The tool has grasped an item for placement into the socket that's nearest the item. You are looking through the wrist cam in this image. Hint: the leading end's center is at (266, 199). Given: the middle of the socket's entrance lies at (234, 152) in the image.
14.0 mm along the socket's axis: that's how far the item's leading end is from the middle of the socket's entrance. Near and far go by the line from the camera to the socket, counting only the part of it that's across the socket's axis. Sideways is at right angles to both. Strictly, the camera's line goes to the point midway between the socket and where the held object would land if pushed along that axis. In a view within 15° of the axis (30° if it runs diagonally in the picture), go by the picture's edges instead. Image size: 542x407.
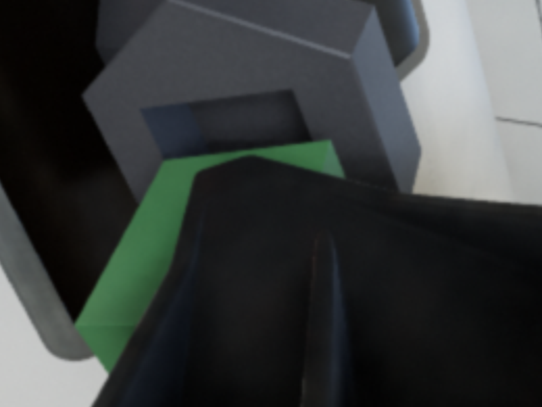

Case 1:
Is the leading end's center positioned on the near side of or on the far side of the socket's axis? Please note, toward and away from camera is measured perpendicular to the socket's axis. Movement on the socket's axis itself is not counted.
near side
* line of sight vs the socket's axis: 46 deg
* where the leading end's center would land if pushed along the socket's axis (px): (287, 155)

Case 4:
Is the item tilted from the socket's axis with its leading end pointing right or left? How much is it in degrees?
5 deg left

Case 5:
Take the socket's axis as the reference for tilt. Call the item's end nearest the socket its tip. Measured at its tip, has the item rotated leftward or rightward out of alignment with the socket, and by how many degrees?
Leftward, 5°

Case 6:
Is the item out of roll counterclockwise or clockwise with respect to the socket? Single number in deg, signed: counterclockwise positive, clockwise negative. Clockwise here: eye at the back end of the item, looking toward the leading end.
-1
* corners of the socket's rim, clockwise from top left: (138, 108), (292, 88), (335, 198), (186, 206)
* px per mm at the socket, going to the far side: 3.2
